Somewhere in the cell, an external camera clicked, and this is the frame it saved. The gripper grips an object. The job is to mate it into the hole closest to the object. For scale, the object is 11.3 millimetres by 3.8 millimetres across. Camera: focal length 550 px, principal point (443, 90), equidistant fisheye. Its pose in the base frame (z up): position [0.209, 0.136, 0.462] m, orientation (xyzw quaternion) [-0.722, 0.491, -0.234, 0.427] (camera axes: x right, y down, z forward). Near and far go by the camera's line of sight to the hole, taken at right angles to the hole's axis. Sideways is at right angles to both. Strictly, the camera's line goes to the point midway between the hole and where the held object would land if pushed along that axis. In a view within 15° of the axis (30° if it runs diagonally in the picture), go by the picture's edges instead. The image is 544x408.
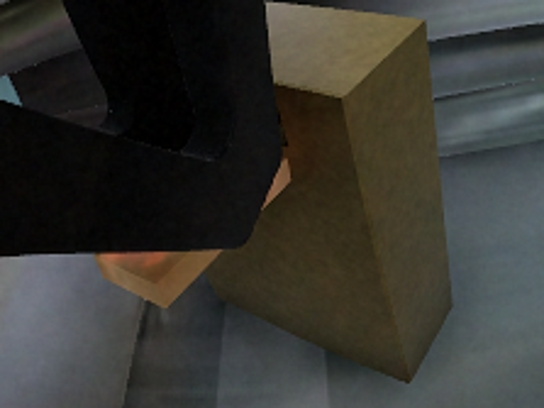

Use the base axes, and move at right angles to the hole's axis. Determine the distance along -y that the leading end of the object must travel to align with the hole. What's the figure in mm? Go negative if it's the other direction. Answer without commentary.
-2
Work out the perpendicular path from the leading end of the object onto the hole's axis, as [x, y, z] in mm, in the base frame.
[0.0, 2.3, 6.5]
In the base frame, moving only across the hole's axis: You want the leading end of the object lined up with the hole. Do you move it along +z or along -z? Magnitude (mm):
6 mm +z
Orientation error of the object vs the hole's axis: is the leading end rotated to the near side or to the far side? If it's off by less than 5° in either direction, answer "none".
Far side
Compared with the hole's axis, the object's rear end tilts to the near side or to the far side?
Near side
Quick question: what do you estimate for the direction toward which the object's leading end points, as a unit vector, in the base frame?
[0.98, 0.12, -0.15]
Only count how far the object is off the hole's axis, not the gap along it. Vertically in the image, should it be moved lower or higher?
Higher
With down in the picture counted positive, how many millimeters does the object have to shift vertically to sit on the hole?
-6 mm
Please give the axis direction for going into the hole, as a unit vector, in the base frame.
[1.00, 0.00, 0.00]
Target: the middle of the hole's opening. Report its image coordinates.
(244, 115)
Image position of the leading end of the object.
(257, 162)
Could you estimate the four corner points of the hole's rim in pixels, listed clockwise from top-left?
(203, 85), (276, 103), (289, 148), (216, 126)
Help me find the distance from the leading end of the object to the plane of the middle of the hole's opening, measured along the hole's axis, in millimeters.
2
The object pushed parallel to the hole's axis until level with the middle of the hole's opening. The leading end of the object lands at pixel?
(266, 153)
